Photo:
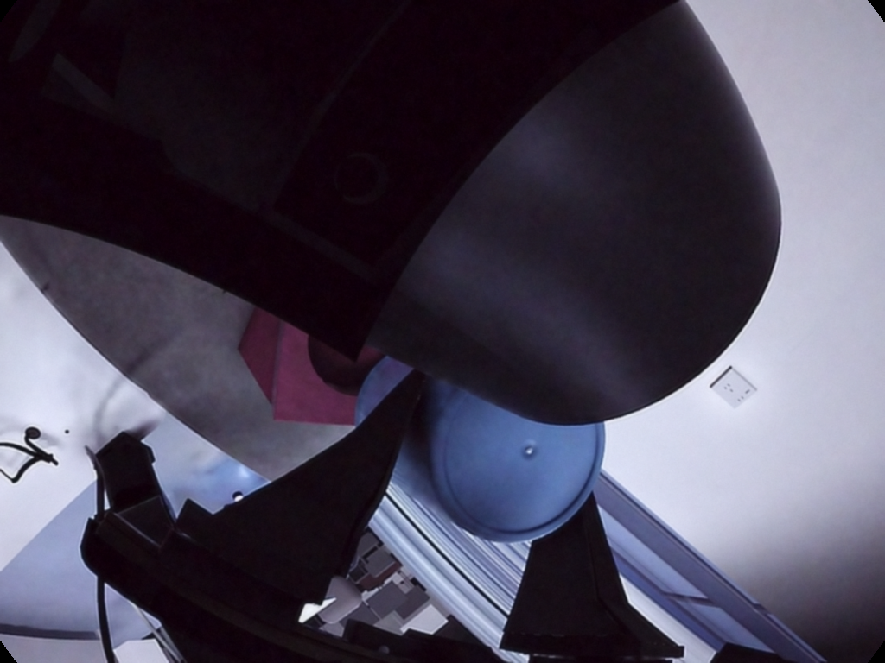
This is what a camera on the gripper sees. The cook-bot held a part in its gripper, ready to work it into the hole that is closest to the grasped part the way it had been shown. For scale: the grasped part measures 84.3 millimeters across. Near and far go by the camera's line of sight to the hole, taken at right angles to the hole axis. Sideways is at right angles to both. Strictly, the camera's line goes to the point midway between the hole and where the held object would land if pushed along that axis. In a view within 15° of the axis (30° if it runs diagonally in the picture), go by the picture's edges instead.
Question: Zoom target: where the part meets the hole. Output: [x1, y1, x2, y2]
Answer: [200, 183, 680, 663]
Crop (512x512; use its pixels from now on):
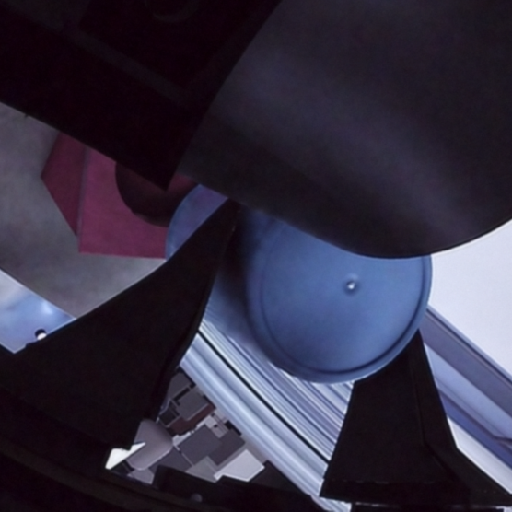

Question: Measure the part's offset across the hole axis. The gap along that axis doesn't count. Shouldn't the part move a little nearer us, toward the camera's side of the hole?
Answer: Yes

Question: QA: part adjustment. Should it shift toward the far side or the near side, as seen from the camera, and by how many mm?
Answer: Near side, 22.0 mm

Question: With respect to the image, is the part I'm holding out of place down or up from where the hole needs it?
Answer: down

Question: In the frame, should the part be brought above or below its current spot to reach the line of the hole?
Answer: Above

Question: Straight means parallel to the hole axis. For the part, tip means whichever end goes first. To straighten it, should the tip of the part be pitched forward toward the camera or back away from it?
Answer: The tip should be pitched forward toward the camera.

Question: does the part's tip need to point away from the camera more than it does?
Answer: no

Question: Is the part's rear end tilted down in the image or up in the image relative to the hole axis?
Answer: Up
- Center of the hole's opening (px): (172, 170)
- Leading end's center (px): (247, 250)
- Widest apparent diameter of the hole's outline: 116 px
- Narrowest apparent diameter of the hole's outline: 110 px
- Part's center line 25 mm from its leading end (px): (261, 255)
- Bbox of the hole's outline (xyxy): [115, 112, 225, 227]
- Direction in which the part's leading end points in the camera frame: [-0.27, 0.14, 0.95]
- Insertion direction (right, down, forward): [-0.48, -0.07, 0.88]
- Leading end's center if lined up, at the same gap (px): (233, 191)
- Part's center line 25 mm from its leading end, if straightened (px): (272, 264)
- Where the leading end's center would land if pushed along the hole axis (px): (183, 211)
